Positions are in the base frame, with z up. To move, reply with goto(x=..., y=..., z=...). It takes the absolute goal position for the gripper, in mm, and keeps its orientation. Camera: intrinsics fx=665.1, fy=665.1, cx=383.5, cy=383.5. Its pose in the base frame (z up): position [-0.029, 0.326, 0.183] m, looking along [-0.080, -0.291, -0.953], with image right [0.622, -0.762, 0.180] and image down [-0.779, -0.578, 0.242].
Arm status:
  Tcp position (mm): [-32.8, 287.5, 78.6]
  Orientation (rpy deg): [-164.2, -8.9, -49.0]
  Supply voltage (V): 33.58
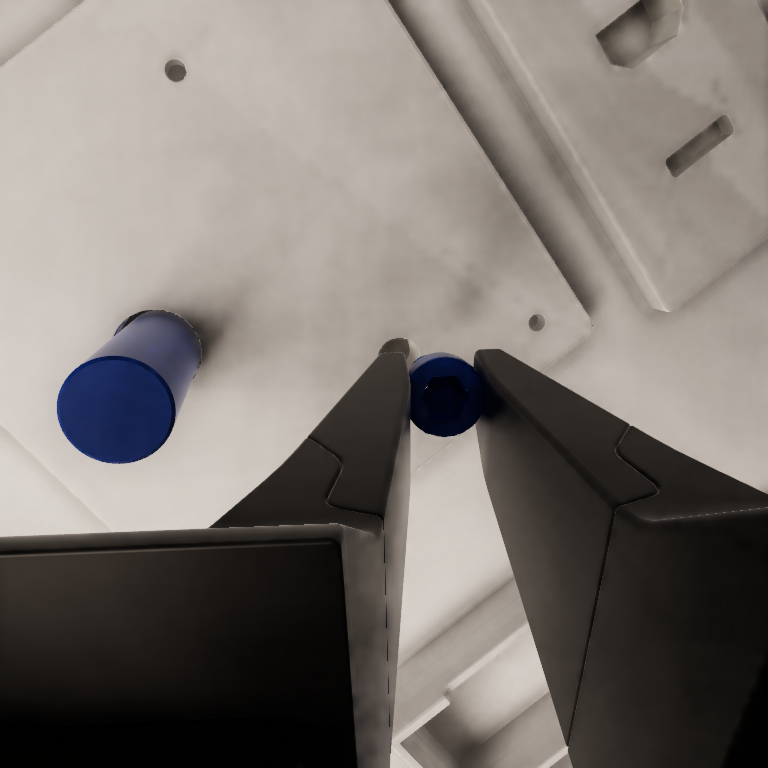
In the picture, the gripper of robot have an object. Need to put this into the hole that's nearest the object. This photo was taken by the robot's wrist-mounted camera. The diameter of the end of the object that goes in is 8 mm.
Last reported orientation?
[-164.2, -8.9, -49.0]

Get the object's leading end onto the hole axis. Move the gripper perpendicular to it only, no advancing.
goto(x=-34.4, y=290.0, z=78.6)
